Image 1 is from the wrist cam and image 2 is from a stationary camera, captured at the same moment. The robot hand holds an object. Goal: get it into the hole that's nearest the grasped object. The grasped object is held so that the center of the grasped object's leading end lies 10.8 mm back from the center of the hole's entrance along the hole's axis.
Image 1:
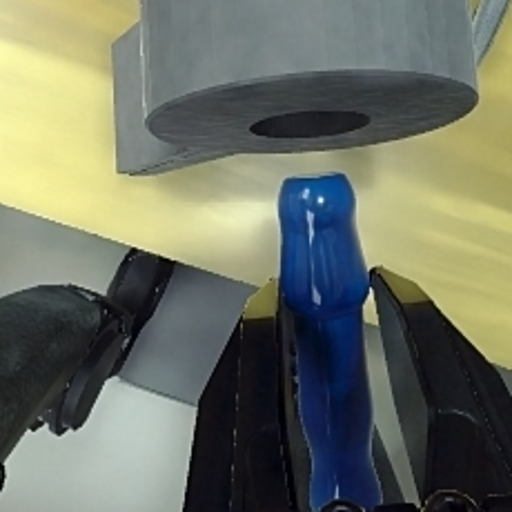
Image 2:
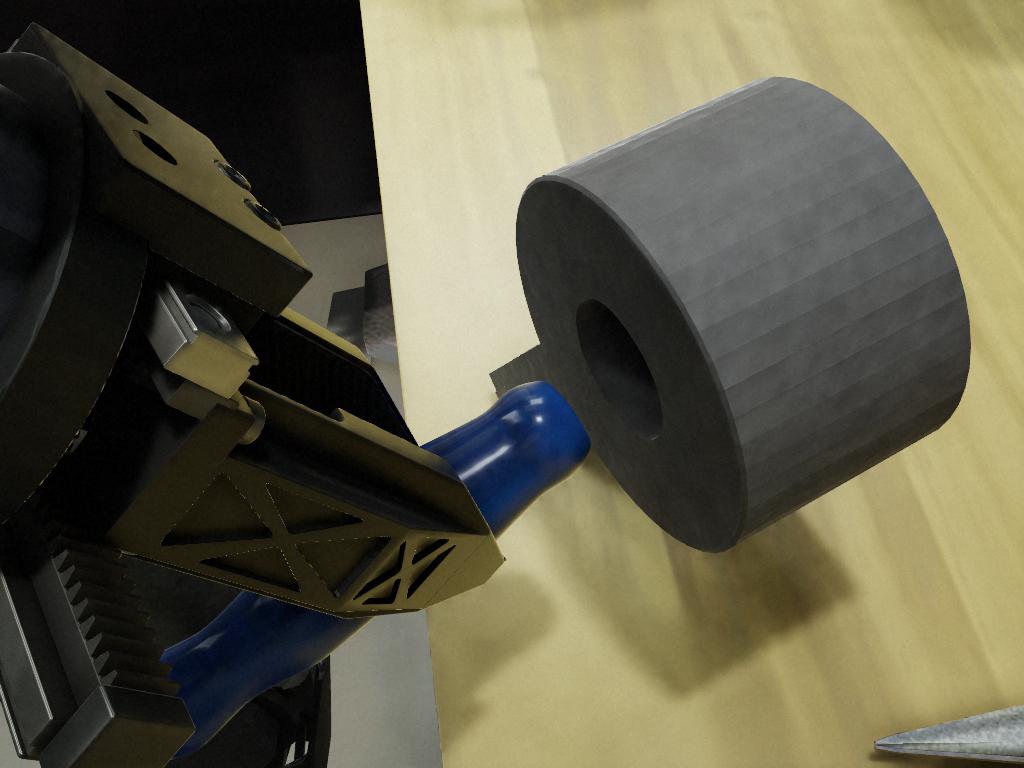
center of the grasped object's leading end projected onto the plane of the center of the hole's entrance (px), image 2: [619, 385]
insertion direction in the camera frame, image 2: [0.86, -0.43, 0.26]
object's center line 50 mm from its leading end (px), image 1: [332, 375]
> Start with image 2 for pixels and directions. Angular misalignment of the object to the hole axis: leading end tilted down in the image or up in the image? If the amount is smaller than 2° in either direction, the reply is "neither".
up
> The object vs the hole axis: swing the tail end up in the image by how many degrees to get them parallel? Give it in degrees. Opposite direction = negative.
9
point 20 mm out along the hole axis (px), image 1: [316, 213]
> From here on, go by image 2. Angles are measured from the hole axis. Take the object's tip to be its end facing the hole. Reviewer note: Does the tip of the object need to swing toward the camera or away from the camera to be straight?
The tip needs to swing 8° away from the camera.
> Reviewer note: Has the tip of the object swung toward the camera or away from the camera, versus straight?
The tip has swung 8° toward the camera.
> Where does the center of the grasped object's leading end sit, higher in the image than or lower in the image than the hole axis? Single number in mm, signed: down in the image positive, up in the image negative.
2.7
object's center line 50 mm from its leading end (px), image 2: [335, 583]
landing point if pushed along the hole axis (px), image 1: [310, 129]
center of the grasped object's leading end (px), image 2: [568, 412]
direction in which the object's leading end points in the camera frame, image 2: [0.80, -0.58, 0.13]
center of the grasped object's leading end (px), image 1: [313, 174]
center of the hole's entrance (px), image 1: [310, 126]
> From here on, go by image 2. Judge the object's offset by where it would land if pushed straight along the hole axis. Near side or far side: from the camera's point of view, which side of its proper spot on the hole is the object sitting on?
Far side
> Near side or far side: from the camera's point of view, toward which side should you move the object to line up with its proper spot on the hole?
Near side
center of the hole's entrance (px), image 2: [617, 370]
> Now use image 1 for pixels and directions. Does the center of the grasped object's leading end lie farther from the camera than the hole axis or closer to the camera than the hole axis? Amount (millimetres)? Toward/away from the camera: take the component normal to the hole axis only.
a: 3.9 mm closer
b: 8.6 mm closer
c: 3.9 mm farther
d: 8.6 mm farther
c
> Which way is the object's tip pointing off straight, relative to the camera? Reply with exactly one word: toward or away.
toward
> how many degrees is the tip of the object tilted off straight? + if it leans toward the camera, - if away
+12°
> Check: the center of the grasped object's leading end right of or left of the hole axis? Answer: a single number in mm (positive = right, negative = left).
0.0
